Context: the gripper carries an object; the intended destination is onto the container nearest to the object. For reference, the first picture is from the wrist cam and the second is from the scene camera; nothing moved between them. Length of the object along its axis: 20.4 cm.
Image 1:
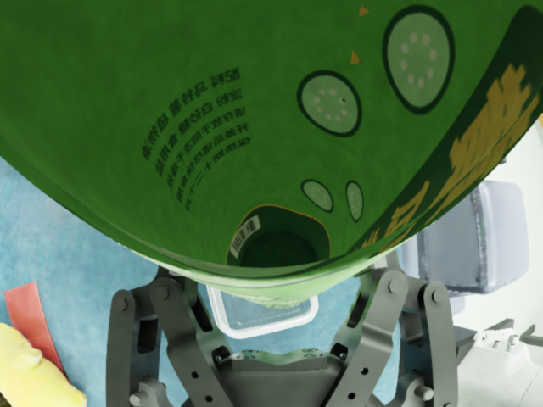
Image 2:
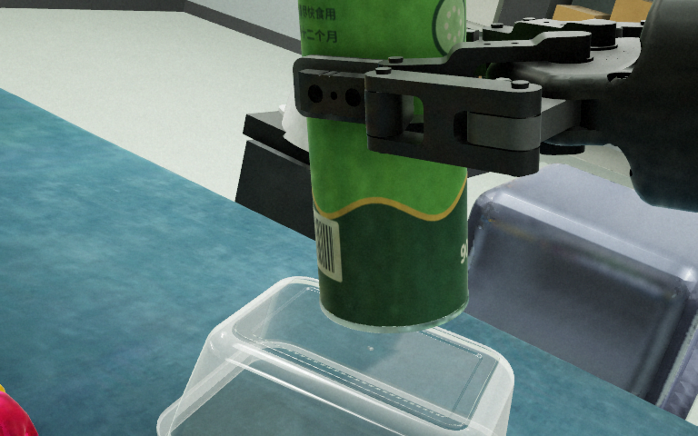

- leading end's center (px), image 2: [393, 298]
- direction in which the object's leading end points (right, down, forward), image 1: [0.05, 0.44, 0.90]

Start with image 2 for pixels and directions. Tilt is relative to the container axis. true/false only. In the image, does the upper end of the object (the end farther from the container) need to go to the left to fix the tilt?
false

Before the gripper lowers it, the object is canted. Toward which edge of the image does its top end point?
Left
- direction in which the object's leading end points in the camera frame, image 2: [0.06, 0.94, 0.35]
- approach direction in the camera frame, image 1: [-0.11, 0.20, 0.97]
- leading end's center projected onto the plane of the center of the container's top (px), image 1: [277, 267]
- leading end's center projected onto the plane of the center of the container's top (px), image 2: [384, 331]
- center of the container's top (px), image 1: [259, 270]
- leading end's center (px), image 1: [279, 268]
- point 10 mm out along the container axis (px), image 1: [259, 271]

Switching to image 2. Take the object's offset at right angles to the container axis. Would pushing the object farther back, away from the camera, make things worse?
Yes

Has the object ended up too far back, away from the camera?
Yes
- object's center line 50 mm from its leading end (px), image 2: [389, 190]
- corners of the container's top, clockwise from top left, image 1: [199, 217], [290, 198], [318, 317], [227, 339]
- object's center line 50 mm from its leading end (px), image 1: [278, 254]
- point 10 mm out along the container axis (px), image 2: [375, 324]
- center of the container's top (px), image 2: [370, 344]

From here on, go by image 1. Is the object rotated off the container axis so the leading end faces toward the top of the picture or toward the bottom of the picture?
down

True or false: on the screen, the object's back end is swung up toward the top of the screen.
True
